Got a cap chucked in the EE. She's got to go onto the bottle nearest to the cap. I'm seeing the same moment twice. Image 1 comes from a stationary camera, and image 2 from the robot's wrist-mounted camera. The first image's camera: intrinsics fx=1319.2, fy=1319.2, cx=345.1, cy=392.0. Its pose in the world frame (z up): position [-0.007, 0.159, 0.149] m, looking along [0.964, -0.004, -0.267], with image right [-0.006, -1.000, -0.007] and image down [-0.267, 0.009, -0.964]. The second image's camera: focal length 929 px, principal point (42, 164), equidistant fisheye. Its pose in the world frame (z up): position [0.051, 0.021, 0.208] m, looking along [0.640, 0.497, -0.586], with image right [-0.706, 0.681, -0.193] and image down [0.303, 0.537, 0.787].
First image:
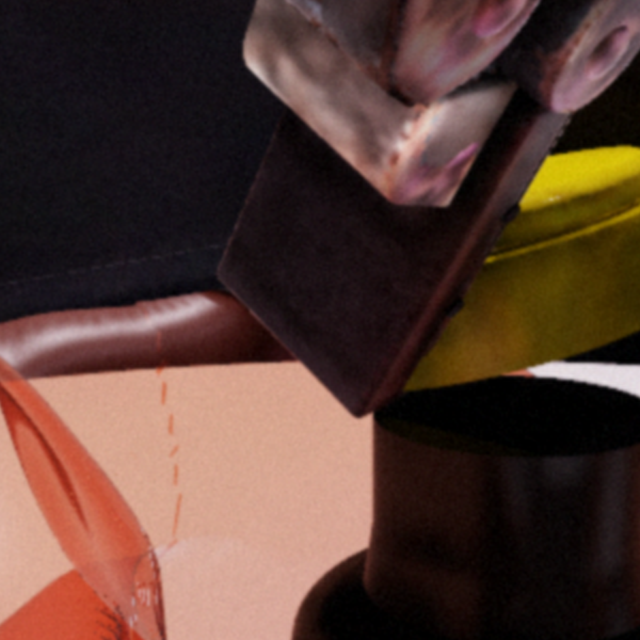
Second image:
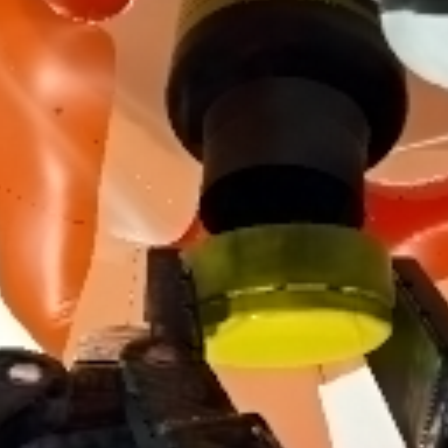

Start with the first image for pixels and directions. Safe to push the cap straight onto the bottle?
No. Tilt the cap's tail end 14.2° right, pivoting on its leading end. Move the cap 2 mm right. Then push it straight on.
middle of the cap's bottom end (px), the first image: (496, 330)
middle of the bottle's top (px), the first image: (516, 412)
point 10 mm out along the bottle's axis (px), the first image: (519, 321)
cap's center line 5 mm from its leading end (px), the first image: (485, 284)
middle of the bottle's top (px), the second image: (282, 216)
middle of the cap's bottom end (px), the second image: (282, 263)
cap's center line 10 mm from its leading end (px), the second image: (284, 316)
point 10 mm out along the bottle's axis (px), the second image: (279, 262)
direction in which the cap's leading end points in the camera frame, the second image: [0.05, -0.90, 0.43]
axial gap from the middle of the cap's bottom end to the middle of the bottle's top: 9 mm
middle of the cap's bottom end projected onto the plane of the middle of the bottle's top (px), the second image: (284, 223)
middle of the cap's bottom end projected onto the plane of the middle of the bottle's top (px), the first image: (494, 409)
